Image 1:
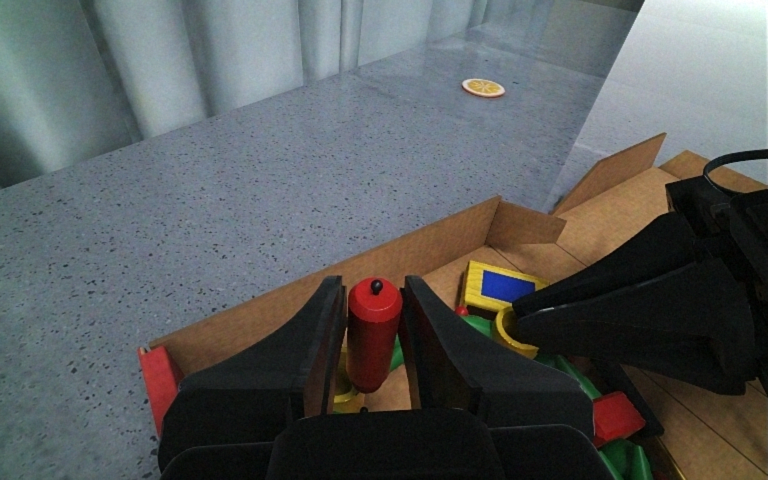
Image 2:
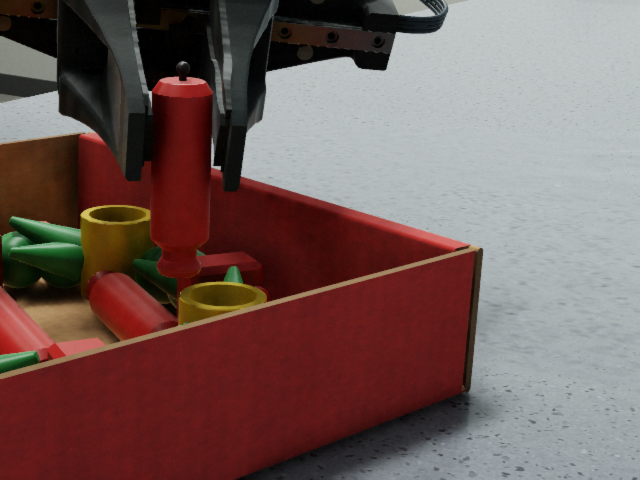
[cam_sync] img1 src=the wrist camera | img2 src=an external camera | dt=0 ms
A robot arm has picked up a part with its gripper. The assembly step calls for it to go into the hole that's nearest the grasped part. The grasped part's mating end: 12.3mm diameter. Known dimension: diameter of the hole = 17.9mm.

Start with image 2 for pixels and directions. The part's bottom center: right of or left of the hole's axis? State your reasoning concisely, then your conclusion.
Bottom at (178, 272), hole at (223, 295)
Gap along the axis ≈ 5.1 mm
Pushed straight in, it lands at (178, 289)
Its miss has a component of 44.7 px left
Scale that way ≈ 3.66 px/mm
Offset = 44.7 / 3.66 = 12.2 mm
Answer: Left

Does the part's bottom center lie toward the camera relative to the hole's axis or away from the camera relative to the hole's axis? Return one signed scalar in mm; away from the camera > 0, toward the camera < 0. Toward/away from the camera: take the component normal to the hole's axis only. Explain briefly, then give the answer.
Image 2: bottom at (178, 272), hole at (223, 295)
Image 1: bottom at (366, 379), hole at (337, 372)
Let g be the gap along the axis, d the offset away from image 2's camera, and s the offset to the right in image 2
s ≈ -12.2 mm
In image 2 it looks 6.0 mm out along the axis: 0.95 g + 0.32 d + 0.01 s = 6.0
In image 1 it looks -3.2 mm out along the axis: 0.45 g - 0.88 d + 0.16 s = -3.2
Solving: g = 5.1 mm, d = 4.0 mm
Answer: 4.0
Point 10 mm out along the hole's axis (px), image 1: (337, 360)
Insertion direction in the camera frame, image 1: [-0.09, 0.73, 0.68]
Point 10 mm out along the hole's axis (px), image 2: (224, 260)
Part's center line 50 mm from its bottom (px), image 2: (182, 91)
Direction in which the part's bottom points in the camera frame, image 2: [-0.05, 0.96, 0.28]
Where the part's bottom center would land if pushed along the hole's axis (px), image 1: (366, 385)

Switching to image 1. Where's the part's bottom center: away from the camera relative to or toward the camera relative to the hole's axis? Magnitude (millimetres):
Toward, 5.2 mm
